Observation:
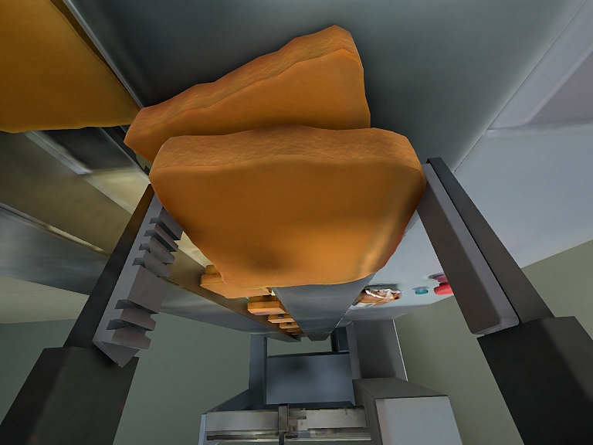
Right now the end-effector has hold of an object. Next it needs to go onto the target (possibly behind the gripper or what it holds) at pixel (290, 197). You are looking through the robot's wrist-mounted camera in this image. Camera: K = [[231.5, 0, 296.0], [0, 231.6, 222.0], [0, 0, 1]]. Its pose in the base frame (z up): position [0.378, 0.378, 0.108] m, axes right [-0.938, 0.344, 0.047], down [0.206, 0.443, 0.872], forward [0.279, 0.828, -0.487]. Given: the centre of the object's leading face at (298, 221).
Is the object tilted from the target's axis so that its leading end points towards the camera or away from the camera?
Away
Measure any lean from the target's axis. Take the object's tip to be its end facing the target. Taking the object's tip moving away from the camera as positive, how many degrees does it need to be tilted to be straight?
-4°
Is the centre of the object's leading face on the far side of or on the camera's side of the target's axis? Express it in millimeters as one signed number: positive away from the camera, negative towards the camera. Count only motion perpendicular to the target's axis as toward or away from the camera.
9.6
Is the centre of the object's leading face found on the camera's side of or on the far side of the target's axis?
Far side
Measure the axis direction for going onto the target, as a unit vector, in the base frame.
[0.00, 0.00, -1.00]
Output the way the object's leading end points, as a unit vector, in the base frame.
[0.02, 0.06, -1.00]
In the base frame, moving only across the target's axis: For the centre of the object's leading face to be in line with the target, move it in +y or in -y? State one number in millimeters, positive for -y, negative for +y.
10.1
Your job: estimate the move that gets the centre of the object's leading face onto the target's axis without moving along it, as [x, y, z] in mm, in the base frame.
[-0.3, -10.1, 0.0]
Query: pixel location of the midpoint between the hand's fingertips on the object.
(292, 186)
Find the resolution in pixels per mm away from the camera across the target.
1.5
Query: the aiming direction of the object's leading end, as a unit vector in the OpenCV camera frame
[-0.05, -0.84, 0.54]
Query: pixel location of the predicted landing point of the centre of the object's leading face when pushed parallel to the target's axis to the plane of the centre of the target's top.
(297, 209)
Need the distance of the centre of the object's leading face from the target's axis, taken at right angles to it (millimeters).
10.1
